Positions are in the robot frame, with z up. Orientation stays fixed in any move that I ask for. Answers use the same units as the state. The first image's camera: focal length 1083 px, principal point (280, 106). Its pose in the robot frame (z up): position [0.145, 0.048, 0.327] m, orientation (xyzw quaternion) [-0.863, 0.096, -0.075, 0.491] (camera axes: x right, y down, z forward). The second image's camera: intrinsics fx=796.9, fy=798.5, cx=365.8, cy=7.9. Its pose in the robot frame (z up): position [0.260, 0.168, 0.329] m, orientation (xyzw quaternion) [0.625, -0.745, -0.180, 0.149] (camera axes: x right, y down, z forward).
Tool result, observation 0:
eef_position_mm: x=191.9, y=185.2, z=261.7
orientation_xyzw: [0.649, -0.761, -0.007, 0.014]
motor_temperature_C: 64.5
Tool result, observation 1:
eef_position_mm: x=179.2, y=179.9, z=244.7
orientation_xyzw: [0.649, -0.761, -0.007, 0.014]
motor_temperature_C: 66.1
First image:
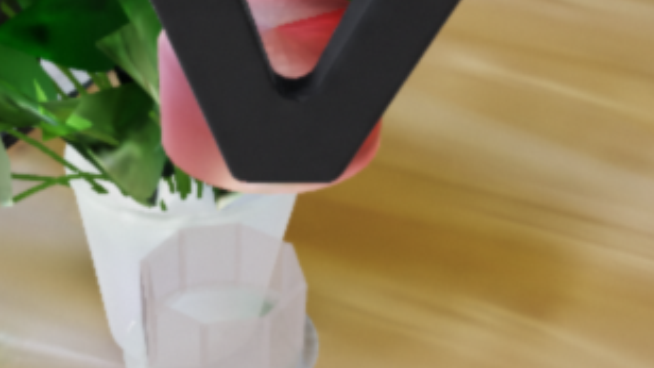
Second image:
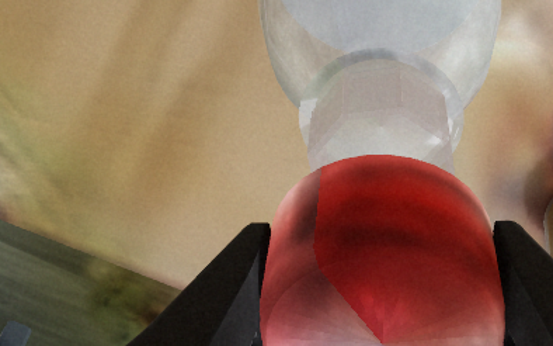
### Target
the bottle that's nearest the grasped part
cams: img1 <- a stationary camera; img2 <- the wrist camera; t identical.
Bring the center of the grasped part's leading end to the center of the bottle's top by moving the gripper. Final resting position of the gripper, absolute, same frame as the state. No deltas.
x=172.2, y=180.8, z=218.7

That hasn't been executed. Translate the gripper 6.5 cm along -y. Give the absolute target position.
x=179.2, y=114.9, z=244.7
